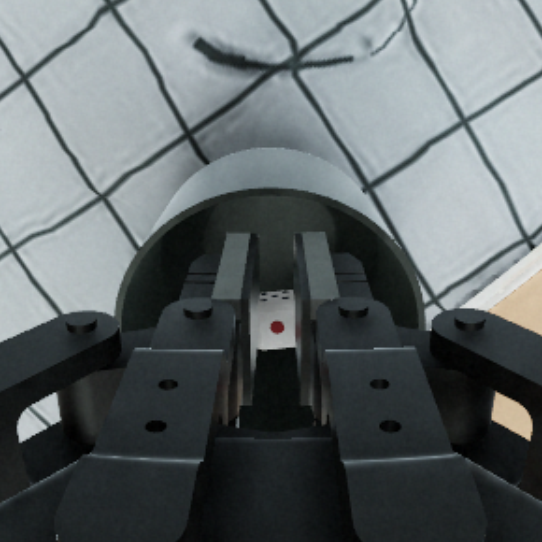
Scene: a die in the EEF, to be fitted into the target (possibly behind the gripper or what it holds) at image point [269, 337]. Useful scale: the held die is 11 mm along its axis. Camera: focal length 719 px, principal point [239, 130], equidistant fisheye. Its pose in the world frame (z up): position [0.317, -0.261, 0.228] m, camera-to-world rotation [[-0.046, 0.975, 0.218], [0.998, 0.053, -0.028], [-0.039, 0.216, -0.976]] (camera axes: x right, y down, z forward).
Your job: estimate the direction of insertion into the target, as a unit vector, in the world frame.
[0.00, 0.00, -1.00]
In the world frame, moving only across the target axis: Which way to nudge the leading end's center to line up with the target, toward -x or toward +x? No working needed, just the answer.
+x
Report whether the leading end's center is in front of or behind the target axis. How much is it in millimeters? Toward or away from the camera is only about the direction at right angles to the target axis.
In front, 7.2 mm
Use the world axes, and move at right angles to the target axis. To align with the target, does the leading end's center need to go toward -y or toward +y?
-y
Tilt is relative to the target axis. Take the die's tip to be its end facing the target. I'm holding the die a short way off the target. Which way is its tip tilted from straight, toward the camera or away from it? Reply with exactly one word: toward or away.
away
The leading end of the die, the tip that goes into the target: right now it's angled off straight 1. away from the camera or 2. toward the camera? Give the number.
1
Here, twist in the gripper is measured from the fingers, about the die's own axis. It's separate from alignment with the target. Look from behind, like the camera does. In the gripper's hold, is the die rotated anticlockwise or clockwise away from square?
It's rotated anticlockwise by 6 degrees.
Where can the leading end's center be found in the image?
[277, 312]
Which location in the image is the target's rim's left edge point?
[121, 336]
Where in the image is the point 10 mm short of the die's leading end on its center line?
[277, 325]
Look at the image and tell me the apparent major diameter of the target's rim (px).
296 px
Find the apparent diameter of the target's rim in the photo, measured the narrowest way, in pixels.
258 px
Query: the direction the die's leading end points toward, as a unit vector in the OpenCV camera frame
[0.06, -0.05, 1.00]
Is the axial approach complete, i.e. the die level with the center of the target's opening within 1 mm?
Yes
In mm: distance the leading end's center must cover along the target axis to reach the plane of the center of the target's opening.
0.7 mm
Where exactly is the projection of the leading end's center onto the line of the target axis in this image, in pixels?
[269, 338]
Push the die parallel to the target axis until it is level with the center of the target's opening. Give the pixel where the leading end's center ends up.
[277, 310]
